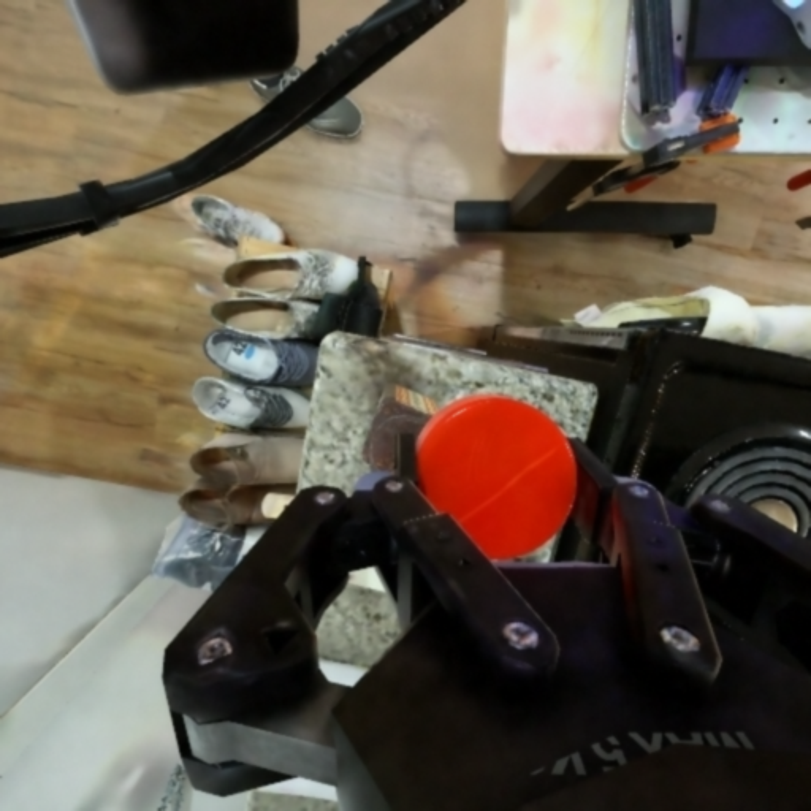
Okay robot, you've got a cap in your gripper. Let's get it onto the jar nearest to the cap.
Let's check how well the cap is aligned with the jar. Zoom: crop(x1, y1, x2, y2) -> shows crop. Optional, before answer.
crop(250, 260, 560, 570)
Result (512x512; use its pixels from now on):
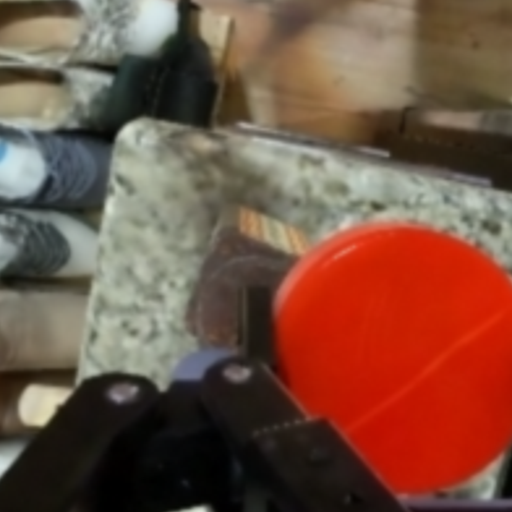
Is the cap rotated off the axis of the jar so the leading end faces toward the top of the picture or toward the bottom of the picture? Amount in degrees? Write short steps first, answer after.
Leading end at (385, 342)
20 mm back along its center line: (402, 363)
If it were straight, that would be at (403, 373)
The difference has a component of 10.2 px toward the top of the picture
At about 4.67 px/mm, that's 10.2 / 4.67 = 2.2 mm
Its tail end leans asin(2.2 / 20) = 6° that way, so its leading end points toward the bottom of the picture
Answer: 6° down
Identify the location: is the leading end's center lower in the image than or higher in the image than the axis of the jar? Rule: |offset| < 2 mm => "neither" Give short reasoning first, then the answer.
Leading end at (385, 342), jar at (256, 328)
Gap along the axis ≈ 126.9 mm
Pushed straight on, it lands at (329, 242)
Its miss has a component of 85.8 px toward the top of the picture
Scale that way ≈ 2.38 px/mm
Offset = 85.8 / 2.38 = 36.1 mm
Answer: higher
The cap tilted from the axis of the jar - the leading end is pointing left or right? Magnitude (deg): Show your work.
Leading end at (385, 342)
20 mm back along its center line: (402, 363)
If it were straight, that would be at (403, 373)
The difference has a component of 0.3 px left
At about 4.89 px/mm, that's 0.3 / 4.89 = 0.1 mm
Its tail end leans asin(0.1 / 20) = 0° that way
Answer: 0°
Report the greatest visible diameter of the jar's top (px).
122
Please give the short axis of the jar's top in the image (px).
117
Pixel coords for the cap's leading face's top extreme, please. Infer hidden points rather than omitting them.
(387, 221)
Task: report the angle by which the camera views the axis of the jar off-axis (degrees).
17
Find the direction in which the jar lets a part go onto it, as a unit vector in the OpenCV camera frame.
[0.00, -0.18, 0.98]
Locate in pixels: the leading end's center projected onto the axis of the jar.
(257, 486)
